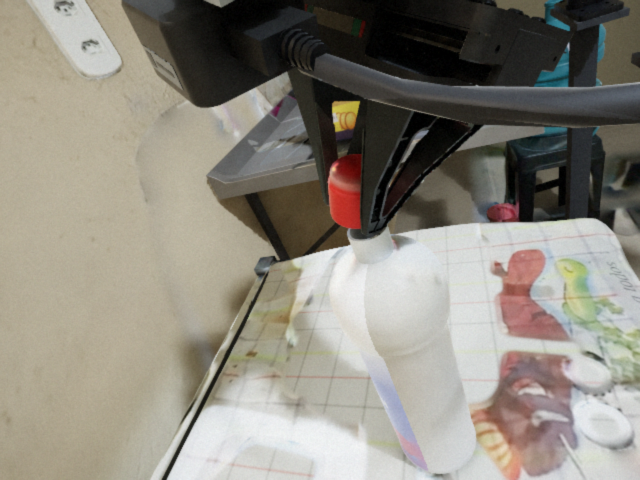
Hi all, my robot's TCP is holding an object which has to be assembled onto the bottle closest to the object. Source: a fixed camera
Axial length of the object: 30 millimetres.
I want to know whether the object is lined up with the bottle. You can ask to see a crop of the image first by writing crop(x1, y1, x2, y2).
crop(300, 140, 410, 250)
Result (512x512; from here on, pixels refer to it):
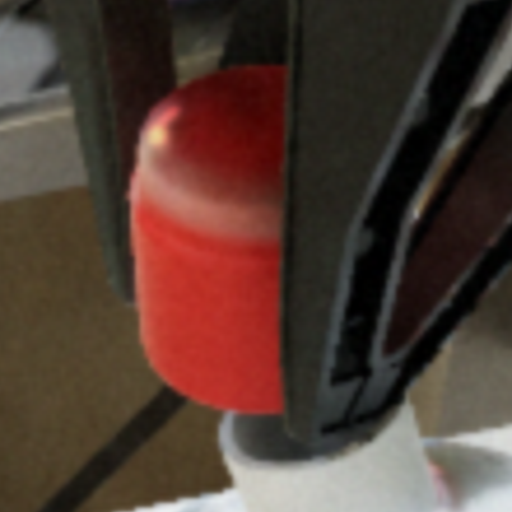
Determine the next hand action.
Tilt the object's rear end 13 degrees to the left and 15 degrees away from the viewer, pivoting on its lower end. Shift the object 2.3 mm to the right and 5.4 mm toward the viewer. Then slide it straight on.
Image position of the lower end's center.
(262, 334)
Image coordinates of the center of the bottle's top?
(309, 411)
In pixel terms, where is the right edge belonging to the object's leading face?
(379, 314)
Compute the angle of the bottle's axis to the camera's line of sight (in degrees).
57
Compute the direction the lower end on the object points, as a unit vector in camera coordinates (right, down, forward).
[0.08, 0.67, 0.74]
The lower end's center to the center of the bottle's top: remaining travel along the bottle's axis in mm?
8.8 mm
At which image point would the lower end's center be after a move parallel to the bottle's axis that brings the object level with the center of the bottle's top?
(283, 395)
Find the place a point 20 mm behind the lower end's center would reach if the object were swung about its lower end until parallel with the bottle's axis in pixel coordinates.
(210, 185)
